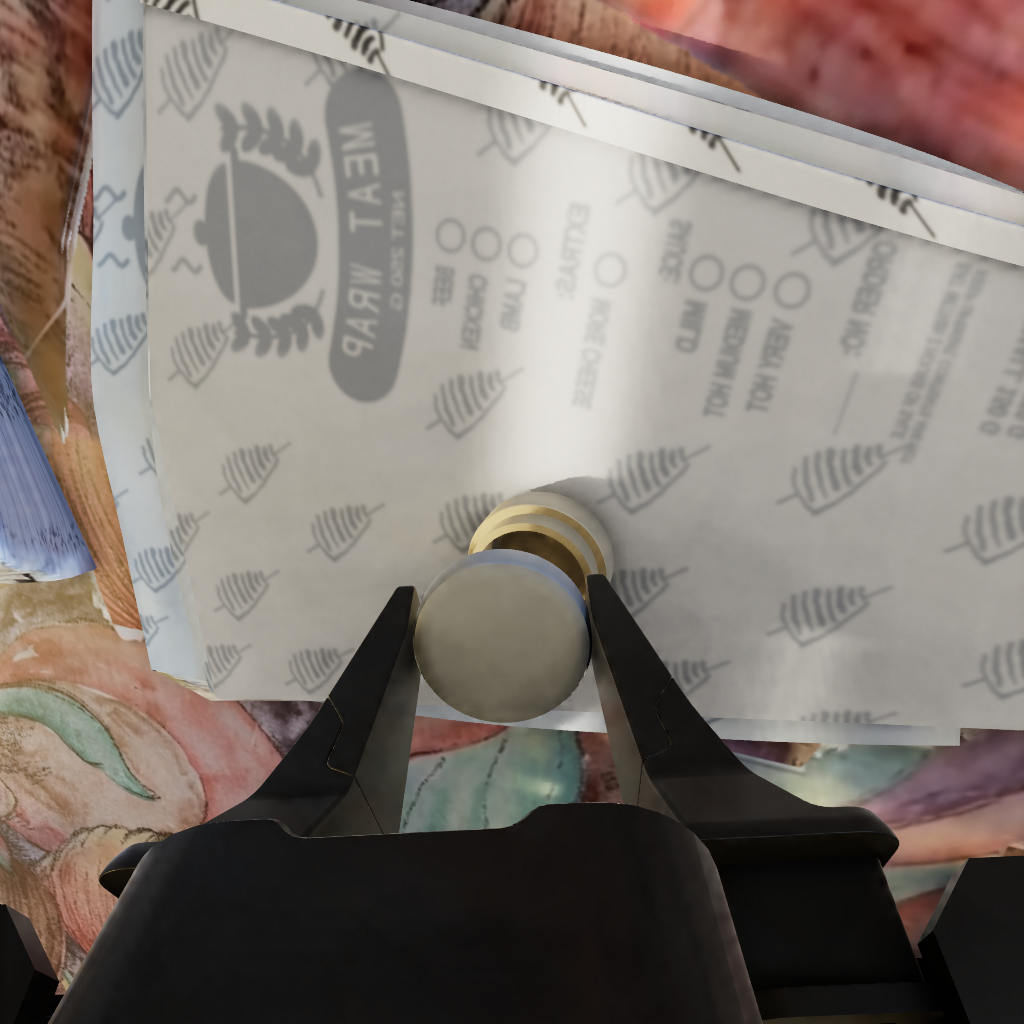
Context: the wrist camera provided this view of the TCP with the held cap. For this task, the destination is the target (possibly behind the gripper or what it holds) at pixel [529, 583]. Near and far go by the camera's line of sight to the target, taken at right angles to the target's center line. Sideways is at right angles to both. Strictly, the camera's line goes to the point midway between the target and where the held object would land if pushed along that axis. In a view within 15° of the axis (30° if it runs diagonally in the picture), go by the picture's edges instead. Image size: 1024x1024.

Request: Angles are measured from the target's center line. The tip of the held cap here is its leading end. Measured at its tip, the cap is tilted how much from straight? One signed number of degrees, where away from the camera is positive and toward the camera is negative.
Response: +9.7°
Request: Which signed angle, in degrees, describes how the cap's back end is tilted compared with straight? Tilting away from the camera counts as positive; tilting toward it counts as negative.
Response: -9.7°
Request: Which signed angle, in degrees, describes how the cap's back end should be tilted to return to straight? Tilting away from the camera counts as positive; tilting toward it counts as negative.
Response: +9.7°
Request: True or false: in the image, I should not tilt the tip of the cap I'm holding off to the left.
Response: True
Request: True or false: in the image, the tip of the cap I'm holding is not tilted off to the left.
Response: False
